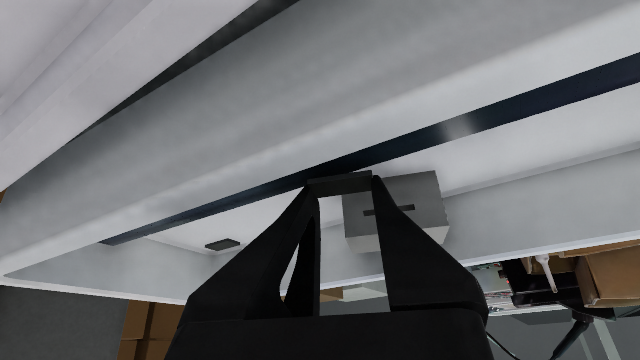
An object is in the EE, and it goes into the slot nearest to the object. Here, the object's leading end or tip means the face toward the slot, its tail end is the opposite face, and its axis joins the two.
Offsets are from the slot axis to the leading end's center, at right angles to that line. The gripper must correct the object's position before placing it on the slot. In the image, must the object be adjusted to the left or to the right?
To the right
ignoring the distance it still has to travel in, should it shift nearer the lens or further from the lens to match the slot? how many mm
further from the lens, 3 mm
